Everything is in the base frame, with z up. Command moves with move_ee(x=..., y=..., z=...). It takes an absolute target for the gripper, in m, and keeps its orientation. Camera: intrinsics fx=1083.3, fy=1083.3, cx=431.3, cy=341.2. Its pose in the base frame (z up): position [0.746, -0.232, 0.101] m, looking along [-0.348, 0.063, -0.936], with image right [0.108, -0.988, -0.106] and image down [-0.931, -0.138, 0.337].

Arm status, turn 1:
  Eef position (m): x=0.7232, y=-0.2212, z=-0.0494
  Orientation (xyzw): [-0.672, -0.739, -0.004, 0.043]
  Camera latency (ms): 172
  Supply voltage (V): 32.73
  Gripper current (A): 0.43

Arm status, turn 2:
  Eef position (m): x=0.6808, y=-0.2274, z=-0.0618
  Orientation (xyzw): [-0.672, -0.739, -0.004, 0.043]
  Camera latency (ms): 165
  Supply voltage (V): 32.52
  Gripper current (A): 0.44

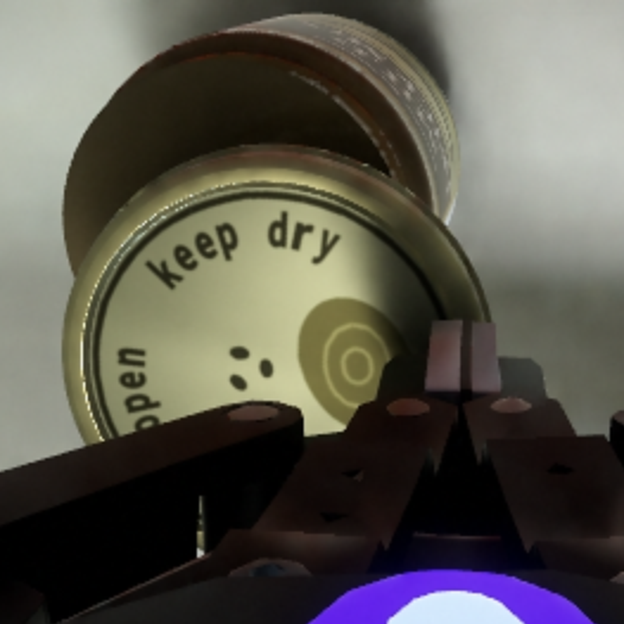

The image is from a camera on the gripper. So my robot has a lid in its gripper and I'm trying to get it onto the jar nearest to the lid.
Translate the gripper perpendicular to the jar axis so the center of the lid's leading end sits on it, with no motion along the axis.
move_ee(x=0.6939, y=-0.2111, z=-0.0618)
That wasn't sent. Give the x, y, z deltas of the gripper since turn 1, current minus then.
x=-0.0424, y=-0.0062, z=-0.0124
